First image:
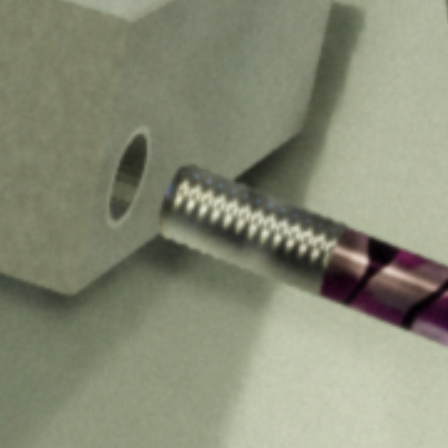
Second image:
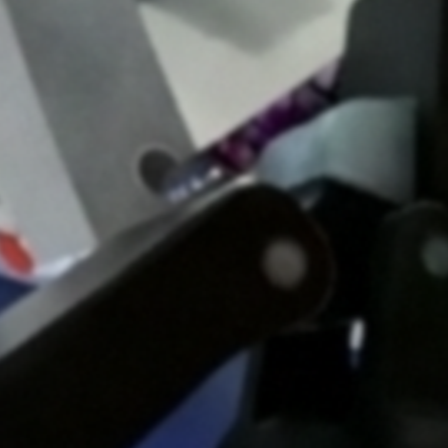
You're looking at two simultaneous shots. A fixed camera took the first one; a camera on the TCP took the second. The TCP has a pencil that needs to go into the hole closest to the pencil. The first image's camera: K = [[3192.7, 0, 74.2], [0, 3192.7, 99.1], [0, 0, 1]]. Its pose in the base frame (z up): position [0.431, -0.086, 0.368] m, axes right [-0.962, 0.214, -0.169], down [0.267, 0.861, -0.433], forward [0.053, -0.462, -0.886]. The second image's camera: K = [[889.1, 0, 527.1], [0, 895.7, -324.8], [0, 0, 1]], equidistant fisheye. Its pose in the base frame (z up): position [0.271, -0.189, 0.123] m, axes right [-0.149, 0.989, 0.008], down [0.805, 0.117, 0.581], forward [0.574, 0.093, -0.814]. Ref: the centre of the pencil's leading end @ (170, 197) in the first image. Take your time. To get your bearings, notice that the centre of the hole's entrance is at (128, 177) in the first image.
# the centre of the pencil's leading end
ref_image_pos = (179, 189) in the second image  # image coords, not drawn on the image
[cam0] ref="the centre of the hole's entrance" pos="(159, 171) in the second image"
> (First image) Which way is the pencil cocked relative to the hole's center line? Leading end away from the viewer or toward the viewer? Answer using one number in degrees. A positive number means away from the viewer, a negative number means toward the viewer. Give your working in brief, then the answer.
If it were straight, the pencil would be seen about 74° from end-on
It's seen about 81° from end-on
Its tail end leans 81 - 74 = 7° away from the viewer, so its leading end points toward the viewer
Answer: -7
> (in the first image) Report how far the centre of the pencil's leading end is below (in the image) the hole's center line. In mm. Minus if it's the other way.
0.7
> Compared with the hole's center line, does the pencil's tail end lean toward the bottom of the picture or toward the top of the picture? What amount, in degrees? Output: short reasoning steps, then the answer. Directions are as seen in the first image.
Leading end at (170, 197)
20 mm back along its center line: (346, 267)
If it were straight, that would be at (346, 254)
The difference has a component of 12.3 px toward the bottom of the picture
At about 9.61 px/mm, that's 12.3 / 9.61 = 1.3 mm
Its tail end leans asin(1.3 / 20) = 4° that way, so its leading end points toward the top of the picture
Answer: Down, 4°
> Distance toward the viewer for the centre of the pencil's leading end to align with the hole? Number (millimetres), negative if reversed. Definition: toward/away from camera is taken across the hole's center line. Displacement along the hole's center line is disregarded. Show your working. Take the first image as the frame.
The first image: leading end at (170, 197), hole at (128, 177)
The second image: leading end at (179, 189), hole at (159, 171)
Let g be the gap along the axis, d the offset away from the first image's camera, and s the offset downward in the first image
s ≈ 0.7 mm
In the first image it looks 4.8 mm out along the axis: 0.96 g + 0.29 d = 4.8
In the second image it looks 4.8 mm across the axis (down is positive): -0.91 d + 0.42 s = 4.8
Solving: g = 6.5 mm, d = -5.0 mm
Answer: -5.0
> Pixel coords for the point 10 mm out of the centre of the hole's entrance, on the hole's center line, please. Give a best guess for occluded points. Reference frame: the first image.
(213, 204)
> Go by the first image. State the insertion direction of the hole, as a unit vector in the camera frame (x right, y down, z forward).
[-0.91, -0.28, 0.31]
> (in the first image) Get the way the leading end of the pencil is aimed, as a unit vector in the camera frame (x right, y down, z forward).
[-0.91, -0.36, 0.20]
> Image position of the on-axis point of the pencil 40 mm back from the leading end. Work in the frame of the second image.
(291, 117)
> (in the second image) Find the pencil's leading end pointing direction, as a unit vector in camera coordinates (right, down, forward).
[-0.70, 0.65, 0.29]
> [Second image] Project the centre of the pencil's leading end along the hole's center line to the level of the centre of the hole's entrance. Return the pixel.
(165, 195)
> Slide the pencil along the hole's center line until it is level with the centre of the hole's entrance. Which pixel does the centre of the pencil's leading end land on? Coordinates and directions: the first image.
(113, 179)
